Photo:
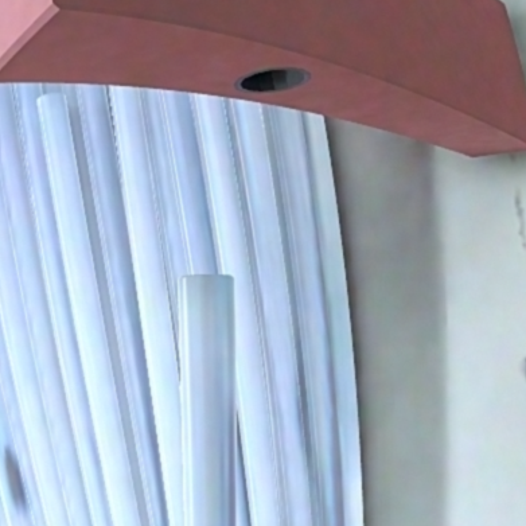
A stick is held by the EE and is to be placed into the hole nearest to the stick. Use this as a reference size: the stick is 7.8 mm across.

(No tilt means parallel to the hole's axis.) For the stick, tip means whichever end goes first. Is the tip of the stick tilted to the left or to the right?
The tip is tilted to the right.
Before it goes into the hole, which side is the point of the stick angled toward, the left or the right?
It's angled toward the right.
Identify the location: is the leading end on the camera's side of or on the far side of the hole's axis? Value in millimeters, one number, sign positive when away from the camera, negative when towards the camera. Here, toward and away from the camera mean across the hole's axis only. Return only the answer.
-2
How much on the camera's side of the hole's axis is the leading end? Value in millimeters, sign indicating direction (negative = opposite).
2
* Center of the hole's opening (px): [272, 80]
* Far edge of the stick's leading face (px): [208, 276]
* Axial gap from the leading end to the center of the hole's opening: 28 mm
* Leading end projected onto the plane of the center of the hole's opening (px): [171, 91]
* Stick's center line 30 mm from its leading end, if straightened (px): [240, 482]
